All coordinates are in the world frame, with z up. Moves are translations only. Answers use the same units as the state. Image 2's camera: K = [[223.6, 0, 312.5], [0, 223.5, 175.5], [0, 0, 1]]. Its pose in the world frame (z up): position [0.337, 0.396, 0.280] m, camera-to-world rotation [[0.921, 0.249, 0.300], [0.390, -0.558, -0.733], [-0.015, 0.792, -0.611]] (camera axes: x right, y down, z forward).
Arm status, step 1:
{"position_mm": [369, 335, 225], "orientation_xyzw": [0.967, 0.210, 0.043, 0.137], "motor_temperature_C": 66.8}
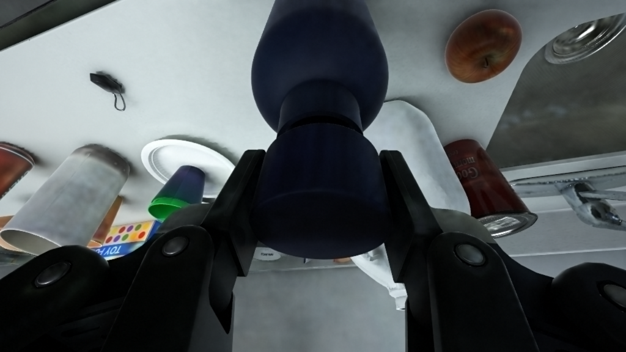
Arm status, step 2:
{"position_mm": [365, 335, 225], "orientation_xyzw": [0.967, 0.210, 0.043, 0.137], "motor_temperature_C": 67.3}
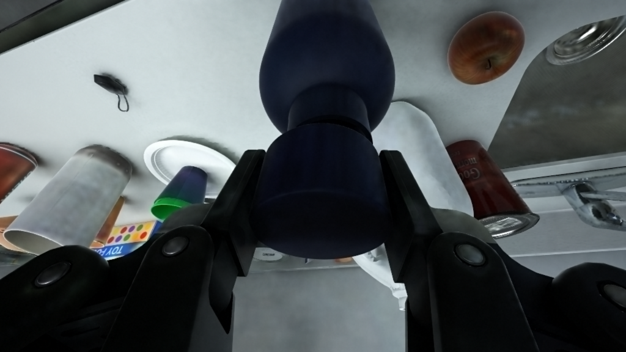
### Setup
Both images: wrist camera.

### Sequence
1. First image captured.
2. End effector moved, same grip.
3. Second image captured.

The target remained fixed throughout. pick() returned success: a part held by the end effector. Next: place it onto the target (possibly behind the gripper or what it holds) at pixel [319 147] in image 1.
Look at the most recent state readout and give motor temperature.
67.3 C
